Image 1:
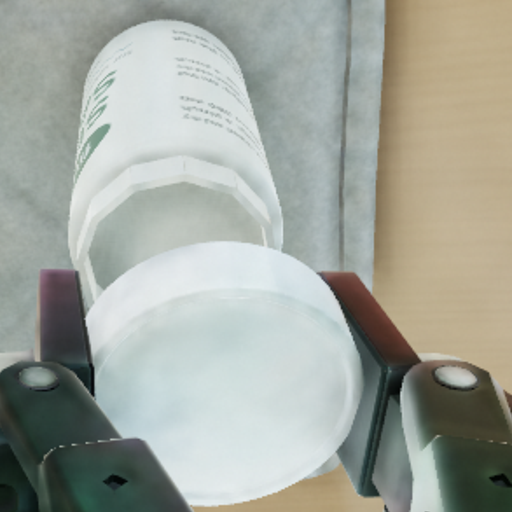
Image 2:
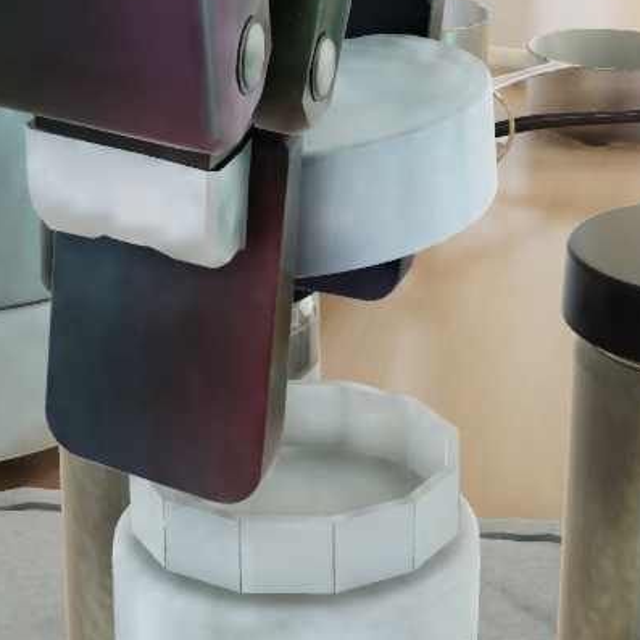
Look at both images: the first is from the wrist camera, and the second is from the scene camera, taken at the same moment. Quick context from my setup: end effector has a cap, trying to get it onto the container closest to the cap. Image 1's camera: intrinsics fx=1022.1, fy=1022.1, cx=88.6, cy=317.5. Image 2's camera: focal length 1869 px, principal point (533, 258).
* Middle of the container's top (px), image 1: (177, 267)
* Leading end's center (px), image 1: (210, 355)
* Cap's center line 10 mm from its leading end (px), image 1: (219, 397)
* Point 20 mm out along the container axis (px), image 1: (183, 326)
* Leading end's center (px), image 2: (293, 199)
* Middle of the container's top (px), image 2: (298, 445)
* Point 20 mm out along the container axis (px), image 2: (298, 272)
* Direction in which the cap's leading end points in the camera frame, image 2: [0.04, 0.92, 0.39]
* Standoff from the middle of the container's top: 29.3 mm
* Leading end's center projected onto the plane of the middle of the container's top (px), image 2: (293, 459)
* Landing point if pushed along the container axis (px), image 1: (197, 264)
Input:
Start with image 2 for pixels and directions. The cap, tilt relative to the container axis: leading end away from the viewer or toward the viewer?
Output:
Away
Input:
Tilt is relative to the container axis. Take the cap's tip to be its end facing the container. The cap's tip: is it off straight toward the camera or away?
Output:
Away, by 2°.
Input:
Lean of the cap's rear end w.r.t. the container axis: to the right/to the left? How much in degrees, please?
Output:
5 degrees left
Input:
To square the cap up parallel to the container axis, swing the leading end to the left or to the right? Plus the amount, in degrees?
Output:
5 degrees left
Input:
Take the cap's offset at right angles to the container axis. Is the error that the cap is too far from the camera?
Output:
No
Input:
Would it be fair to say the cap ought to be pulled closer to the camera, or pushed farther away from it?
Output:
pushed
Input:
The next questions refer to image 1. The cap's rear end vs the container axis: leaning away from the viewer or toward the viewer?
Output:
Away
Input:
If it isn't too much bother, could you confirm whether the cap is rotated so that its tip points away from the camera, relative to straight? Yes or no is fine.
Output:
No
